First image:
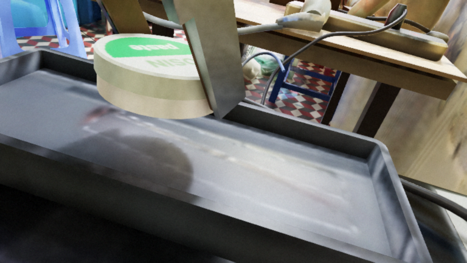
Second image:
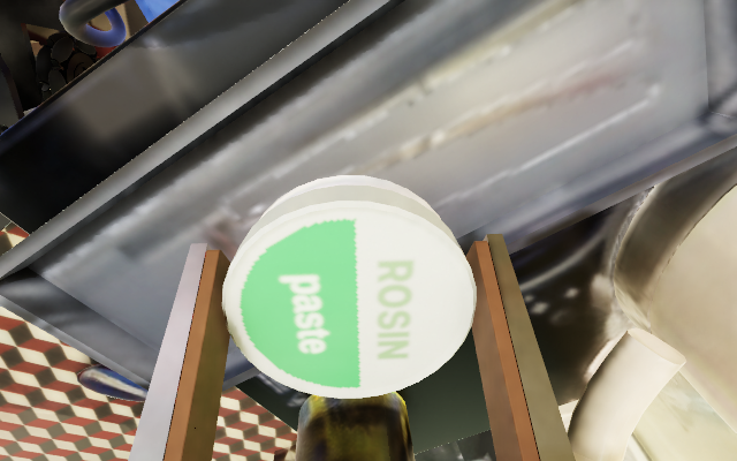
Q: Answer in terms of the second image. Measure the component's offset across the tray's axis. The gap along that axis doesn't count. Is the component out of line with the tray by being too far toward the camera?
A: No
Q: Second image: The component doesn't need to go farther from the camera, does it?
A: No, it doesn't.
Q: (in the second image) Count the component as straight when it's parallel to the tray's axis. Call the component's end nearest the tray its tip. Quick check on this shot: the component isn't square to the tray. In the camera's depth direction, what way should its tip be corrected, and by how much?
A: Toward the camera, 5°
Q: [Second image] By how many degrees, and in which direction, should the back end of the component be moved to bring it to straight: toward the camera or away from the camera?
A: 5°, away from the camera
